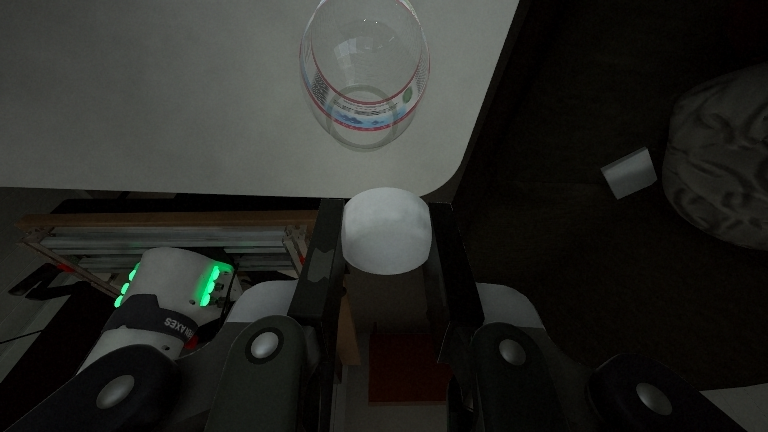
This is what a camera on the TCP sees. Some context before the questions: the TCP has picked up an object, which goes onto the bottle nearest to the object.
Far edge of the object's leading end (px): [384, 248]
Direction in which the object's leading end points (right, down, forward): [0.01, -0.72, 0.69]
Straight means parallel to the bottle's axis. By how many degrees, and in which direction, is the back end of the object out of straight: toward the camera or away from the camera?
3.2°, toward the camera
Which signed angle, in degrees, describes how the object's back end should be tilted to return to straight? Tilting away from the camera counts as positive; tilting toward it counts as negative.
+3.2°
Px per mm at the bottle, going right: 2.8
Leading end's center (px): [386, 220]
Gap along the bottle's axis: 30 mm
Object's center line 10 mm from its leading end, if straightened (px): [387, 247]
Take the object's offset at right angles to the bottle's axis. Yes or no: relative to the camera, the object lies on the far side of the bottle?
Yes
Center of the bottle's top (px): [361, 137]
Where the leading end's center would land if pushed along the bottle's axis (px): [384, 162]
